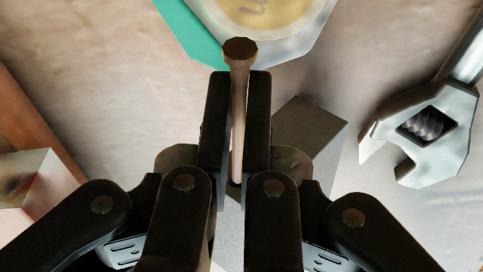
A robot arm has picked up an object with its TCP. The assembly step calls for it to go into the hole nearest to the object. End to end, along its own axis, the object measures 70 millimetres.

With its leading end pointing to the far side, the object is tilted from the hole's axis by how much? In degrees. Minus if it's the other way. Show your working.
Leading end at (237, 184)
50 mm back along its center line: (239, 98)
If it were straight, that would be at (240, 84)
The difference has a component of 13.2 px to the near side
At about 2.03 px/mm, that's 13.2 / 2.03 = 6.5 mm
Its back end leans asin(6.5 / 50) = 7° that way, so its leading end points to the far side
Answer: 7
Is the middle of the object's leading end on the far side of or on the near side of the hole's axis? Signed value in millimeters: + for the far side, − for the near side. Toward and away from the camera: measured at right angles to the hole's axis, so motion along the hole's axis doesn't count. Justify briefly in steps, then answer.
Leading end at (237, 184), hole at (237, 178)
Gap along the axis ≈ 0.6 mm
Pushed straight in, it lands at (237, 185)
Its miss has a component of 6.6 px to the near side
Scale that way ≈ 1.95 px/mm
Offset = 6.6 / 1.95 = 3.4 mm
Answer: -3.4
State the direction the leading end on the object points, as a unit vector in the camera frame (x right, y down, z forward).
[-0.01, 0.61, 0.79]
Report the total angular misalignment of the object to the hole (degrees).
7
